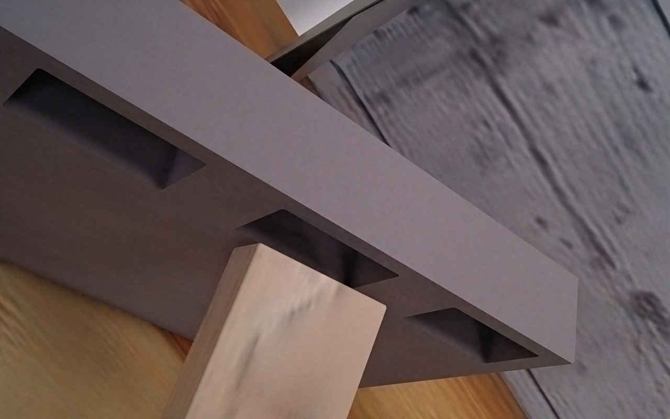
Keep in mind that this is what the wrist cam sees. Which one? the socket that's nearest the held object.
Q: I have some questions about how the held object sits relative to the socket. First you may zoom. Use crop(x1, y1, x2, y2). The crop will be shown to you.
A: crop(150, 99, 470, 419)
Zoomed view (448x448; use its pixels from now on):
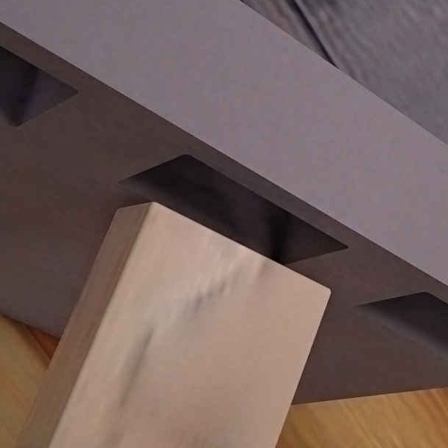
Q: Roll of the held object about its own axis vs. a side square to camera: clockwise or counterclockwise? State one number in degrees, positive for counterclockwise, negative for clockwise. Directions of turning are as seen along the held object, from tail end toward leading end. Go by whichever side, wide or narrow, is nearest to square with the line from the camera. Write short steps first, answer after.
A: Across its leading end, its midline runs from (134, 203) to (308, 289)
Square to the camera, that would run from (128, 209) to (321, 286)
So it's rolled about 22° clockwise
So: -22
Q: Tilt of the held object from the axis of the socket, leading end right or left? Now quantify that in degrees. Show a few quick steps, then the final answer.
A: Leading end at (224, 247)
20 mm back along its center line: (169, 385)
If it were straight, that would be at (192, 386)
The difference has a component of 23.2 px left
At about 7.61 px/mm, that's 23.2 / 7.61 = 3.0 mm
Its tail end leans asin(3.0 / 20) = 9° that way, so its leading end points right
So: right, 9 deg
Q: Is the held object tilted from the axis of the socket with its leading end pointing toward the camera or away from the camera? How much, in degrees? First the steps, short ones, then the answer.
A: If it were straight, the held object would be seen about 67° from end-on
It's seen about 79° from end-on
Its tail end leans 79 - 67 = 12° away from the camera, so its leading end points toward the camera
So: toward, 12 deg
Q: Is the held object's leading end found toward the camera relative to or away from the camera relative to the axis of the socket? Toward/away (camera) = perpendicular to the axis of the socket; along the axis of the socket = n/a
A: toward
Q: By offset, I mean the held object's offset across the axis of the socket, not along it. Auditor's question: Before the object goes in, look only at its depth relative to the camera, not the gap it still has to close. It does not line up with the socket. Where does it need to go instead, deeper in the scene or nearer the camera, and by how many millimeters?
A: Deeper in the scene, 1.9 mm
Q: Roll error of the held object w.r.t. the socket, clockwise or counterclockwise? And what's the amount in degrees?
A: counterclockwise, 10 deg
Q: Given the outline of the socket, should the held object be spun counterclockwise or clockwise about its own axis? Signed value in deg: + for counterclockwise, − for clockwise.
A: -10
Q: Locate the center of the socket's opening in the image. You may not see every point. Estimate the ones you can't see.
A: (235, 215)
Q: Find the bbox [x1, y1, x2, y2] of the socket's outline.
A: [116, 153, 350, 267]
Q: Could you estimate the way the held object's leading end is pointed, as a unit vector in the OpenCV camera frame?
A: [0.36, -0.89, 0.29]
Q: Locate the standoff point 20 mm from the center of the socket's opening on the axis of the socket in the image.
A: (205, 348)
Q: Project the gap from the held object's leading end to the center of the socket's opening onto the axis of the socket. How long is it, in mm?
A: 6.0 mm
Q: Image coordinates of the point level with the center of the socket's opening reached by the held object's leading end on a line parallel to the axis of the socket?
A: (233, 209)
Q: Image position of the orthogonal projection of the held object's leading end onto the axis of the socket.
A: (226, 253)
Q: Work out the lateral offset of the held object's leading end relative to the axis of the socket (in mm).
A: 2.0 mm
